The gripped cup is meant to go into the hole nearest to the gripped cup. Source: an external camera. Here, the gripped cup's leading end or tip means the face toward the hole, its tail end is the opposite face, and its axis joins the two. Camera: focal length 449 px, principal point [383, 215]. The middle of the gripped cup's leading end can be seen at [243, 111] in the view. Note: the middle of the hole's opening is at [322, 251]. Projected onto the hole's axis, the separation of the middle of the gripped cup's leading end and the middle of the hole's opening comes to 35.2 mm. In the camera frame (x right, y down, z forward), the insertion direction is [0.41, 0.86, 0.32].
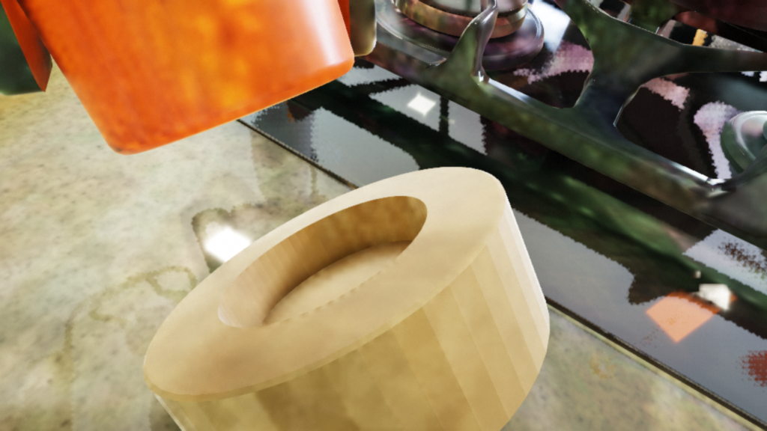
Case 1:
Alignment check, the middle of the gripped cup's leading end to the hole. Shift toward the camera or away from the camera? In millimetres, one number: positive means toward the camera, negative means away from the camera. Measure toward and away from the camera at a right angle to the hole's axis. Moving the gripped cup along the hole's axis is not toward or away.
-0.3

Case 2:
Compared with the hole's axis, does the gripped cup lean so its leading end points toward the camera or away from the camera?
Away

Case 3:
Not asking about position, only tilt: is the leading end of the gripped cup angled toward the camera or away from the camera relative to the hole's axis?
Away

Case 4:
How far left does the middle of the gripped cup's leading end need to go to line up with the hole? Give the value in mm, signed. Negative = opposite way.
-0.4

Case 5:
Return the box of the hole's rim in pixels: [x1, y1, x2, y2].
[218, 196, 426, 327]

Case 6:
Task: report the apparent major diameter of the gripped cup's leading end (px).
254 px

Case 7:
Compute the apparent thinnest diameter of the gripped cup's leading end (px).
10 px

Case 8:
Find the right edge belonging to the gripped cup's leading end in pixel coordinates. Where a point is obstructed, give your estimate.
[353, 69]

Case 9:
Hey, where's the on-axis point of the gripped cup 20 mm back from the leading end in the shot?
[198, 10]

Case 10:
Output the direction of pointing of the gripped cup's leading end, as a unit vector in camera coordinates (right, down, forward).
[0.33, 0.88, 0.35]

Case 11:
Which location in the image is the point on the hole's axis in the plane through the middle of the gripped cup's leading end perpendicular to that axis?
[245, 110]

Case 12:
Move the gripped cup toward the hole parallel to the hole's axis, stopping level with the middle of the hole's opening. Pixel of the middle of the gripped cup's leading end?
[320, 252]
